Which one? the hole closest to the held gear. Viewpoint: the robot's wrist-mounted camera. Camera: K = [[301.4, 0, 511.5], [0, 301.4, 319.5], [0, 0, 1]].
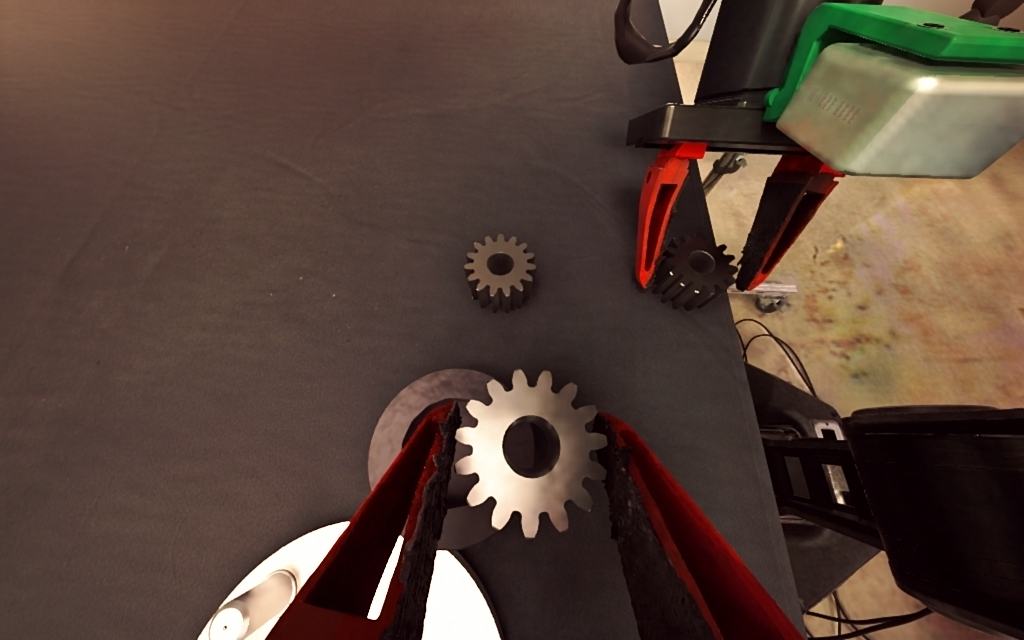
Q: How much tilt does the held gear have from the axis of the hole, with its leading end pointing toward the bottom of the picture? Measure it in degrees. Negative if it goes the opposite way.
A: 0

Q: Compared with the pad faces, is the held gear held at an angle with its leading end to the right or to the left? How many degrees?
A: right, 1°

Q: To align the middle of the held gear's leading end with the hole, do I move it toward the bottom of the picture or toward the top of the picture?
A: down

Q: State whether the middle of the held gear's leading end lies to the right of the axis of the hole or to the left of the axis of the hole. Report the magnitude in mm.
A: right, 30.1 mm

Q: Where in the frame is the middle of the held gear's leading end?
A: [525, 444]

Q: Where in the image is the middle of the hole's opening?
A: [452, 449]

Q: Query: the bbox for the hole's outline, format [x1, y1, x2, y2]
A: [400, 398, 502, 508]

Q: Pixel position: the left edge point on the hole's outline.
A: [400, 449]

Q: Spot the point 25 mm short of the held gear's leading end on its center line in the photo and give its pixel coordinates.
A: [531, 445]

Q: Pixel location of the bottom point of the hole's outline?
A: [448, 509]

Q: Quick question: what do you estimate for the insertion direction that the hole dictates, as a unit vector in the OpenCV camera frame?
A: [-0.01, 0.37, 0.93]

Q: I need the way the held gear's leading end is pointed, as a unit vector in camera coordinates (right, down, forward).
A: [-0.01, 0.37, 0.93]

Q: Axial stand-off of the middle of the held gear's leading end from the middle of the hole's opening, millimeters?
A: Can't tell exactly when looking along the axis: roughly 24 to 39 mm. A look from the side would help.

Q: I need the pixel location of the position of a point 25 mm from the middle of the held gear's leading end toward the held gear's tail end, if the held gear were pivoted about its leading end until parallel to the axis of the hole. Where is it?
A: [530, 445]

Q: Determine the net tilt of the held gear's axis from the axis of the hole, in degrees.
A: 0°
